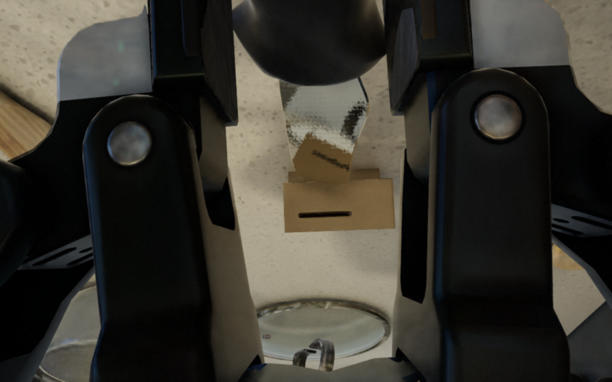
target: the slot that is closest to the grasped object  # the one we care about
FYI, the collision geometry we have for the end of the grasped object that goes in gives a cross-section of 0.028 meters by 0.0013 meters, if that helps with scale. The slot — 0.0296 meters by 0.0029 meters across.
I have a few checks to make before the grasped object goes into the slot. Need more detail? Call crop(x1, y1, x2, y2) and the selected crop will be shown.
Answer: crop(250, 100, 390, 240)
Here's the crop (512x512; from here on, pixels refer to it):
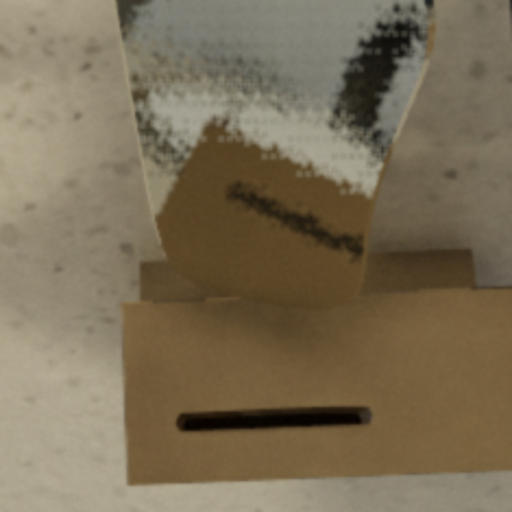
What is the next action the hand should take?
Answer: Swing the grasped object's tail end 7° down in the image, pivoting on its leading end. Twist it 14° counterclockwise, as seen from its tail end. Shift the grasped object 1.6 mm right and 17.1 mm down in the image. Then push it straight in.
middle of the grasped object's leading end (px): (263,300)
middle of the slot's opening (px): (274,418)
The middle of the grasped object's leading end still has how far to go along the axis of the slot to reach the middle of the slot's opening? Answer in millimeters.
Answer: Hard to tell from nearly end-on: roughly 0 to 17 mm. A look from the side would settle it.
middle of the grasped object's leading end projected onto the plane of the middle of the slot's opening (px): (263,304)
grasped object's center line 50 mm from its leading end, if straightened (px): (266,260)
